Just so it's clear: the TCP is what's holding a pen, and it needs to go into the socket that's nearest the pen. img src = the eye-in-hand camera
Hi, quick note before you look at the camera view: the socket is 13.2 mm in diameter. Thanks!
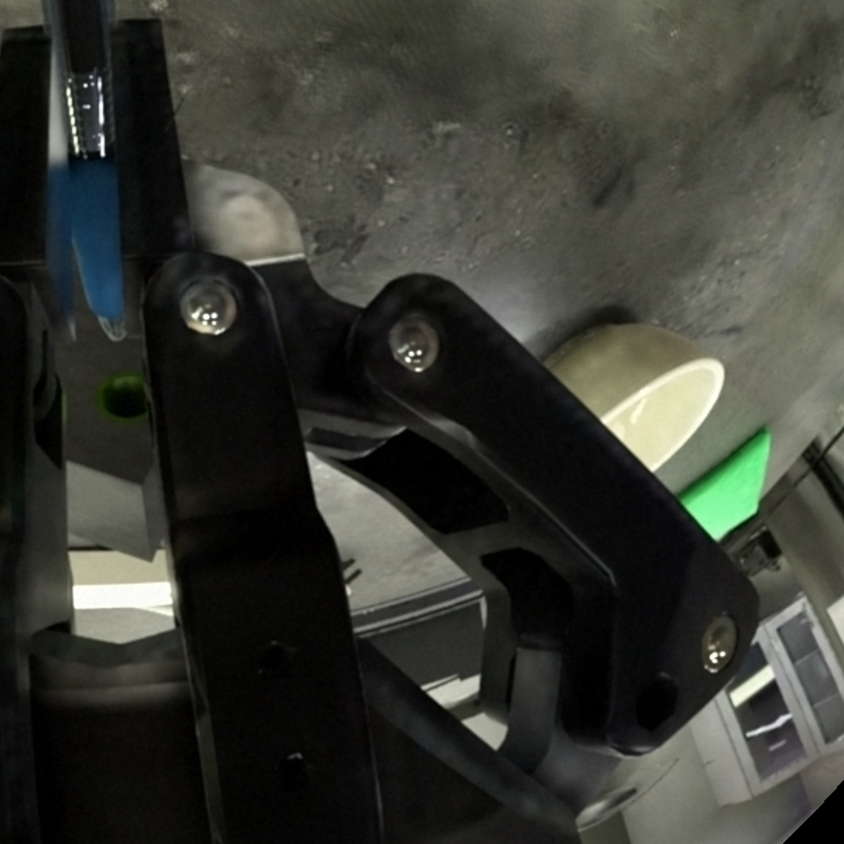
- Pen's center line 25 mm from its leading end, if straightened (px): (106, 243)

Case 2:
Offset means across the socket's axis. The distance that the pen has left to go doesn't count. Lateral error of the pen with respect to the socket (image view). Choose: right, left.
Left

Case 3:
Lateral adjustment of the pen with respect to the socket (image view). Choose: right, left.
Right
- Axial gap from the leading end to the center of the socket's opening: 24.1 mm
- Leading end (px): (117, 336)

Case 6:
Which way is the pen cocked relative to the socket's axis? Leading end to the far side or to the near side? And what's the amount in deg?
11 degrees to the far side
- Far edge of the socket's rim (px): (125, 376)
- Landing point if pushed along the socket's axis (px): (126, 405)
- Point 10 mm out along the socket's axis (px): (125, 370)
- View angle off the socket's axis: 39 degrees

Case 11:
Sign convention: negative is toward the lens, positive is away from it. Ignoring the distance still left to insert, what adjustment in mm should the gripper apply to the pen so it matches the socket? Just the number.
2.6

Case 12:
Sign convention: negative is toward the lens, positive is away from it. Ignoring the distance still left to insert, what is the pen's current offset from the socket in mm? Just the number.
-2.6
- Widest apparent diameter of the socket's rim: 54 px
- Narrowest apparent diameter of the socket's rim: 41 px
